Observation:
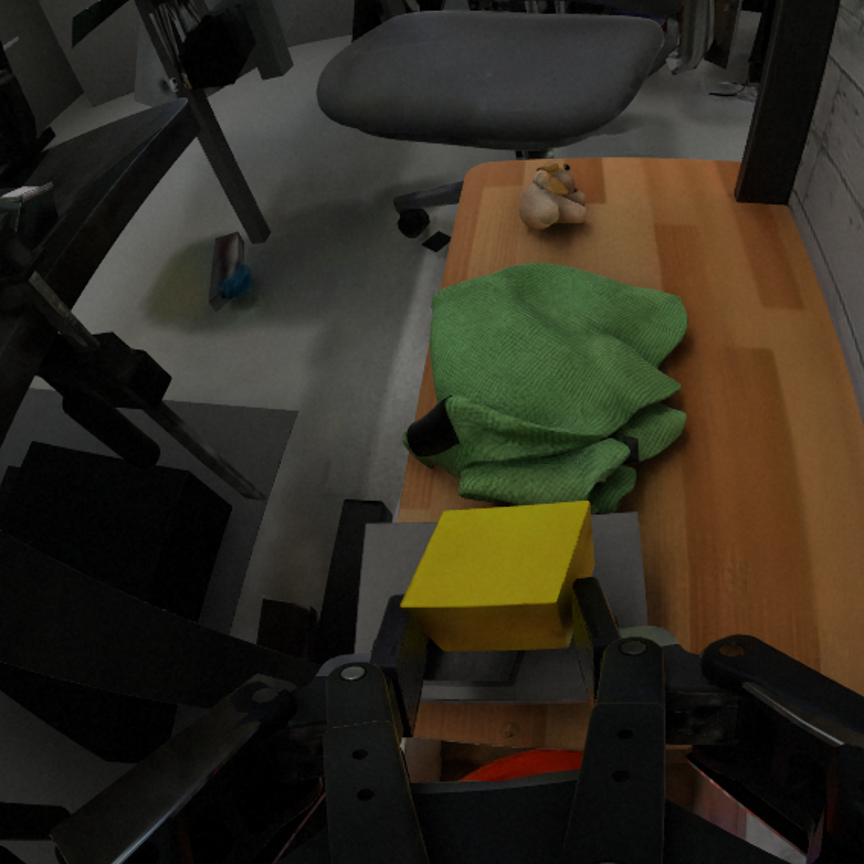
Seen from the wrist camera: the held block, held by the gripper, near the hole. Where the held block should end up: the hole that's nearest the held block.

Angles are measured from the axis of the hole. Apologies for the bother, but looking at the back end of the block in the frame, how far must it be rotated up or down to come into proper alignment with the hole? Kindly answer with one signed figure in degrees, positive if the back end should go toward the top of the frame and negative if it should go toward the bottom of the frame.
-8°
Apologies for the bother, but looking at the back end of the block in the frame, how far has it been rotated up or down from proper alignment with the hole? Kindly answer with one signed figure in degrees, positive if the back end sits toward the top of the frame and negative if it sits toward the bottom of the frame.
+8°
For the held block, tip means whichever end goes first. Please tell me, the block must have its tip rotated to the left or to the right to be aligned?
To the left.
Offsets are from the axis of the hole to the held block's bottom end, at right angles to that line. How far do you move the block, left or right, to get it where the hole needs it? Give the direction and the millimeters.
21.6 mm left
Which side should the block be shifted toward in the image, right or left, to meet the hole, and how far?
Left, 21.6 mm
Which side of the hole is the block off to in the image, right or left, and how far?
Right, 21.6 mm
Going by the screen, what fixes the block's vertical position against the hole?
Bring it lower
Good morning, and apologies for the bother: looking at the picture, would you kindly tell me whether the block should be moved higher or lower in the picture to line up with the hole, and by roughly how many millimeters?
Lower, by 6.9 mm
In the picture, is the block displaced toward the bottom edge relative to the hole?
No
